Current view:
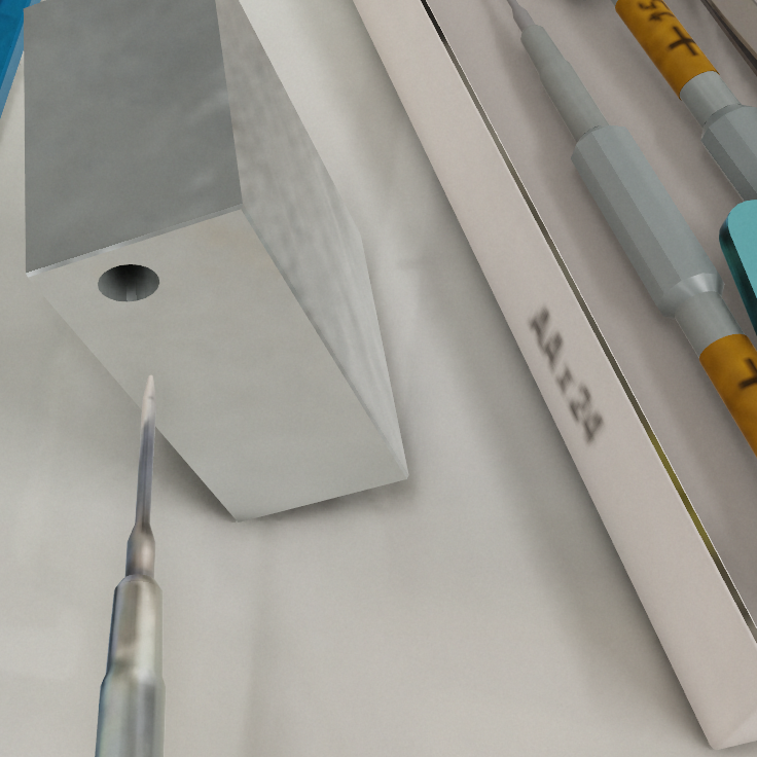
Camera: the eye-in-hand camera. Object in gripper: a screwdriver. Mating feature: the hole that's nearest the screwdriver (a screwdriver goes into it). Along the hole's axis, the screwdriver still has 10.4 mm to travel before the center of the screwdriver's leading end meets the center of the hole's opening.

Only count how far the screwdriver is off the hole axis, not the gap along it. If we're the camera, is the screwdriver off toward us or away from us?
away from us
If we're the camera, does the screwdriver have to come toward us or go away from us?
toward us
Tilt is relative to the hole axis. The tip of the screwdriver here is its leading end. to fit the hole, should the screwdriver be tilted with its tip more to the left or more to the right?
left
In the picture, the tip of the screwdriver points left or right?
right
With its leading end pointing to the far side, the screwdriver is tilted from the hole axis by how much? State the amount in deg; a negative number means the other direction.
2
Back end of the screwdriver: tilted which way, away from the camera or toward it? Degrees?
Toward the camera, 2°
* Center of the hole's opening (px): (128, 283)
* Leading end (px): (150, 376)
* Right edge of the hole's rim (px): (159, 281)
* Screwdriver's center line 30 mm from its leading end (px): (136, 625)
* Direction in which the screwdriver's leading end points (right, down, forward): [0.05, -0.75, 0.66]
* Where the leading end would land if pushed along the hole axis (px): (145, 302)
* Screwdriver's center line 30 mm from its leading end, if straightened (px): (169, 629)
